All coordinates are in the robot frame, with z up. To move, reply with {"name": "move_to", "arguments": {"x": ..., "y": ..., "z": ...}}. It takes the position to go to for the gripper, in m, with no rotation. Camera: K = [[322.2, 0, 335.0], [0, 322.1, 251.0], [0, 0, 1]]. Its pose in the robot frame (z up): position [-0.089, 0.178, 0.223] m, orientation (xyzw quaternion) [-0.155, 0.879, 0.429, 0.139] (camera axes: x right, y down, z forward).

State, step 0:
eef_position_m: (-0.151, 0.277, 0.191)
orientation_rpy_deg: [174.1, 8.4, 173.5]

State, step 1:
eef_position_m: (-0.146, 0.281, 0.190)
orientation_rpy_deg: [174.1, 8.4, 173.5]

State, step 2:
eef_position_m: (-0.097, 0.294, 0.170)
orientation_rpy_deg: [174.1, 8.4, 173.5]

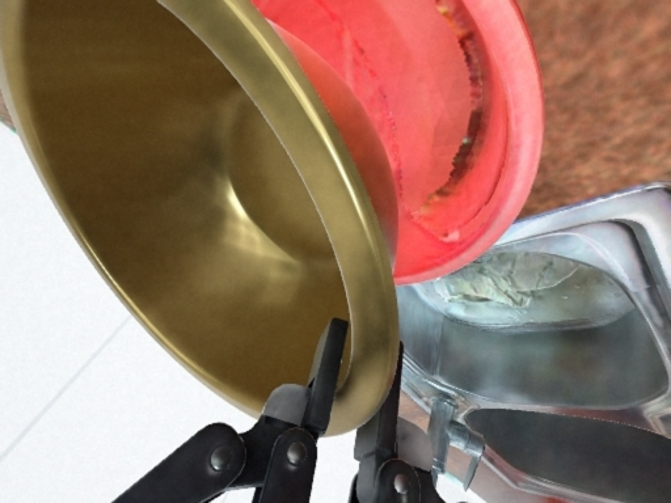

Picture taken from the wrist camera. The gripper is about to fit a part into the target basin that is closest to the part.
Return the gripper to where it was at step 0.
{"name": "move_to", "arguments": {"x": -0.151, "y": 0.277, "z": 0.191}}
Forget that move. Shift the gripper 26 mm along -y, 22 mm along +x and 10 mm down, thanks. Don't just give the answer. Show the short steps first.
Now at (-0.097, 0.294, 0.170)
Move by (0.022, -0.026, -0.010)
x: -0.097 + 0.022 = -0.075
y: 0.294 - 0.026 = 0.268
z: 0.170 - 0.010 = 0.160
Answer: {"name": "move_to", "arguments": {"x": -0.075, "y": 0.268, "z": 0.160}}
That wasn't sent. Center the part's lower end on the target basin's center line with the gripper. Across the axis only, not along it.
{"name": "move_to", "arguments": {"x": -0.099, "y": 0.294, "z": 0.170}}
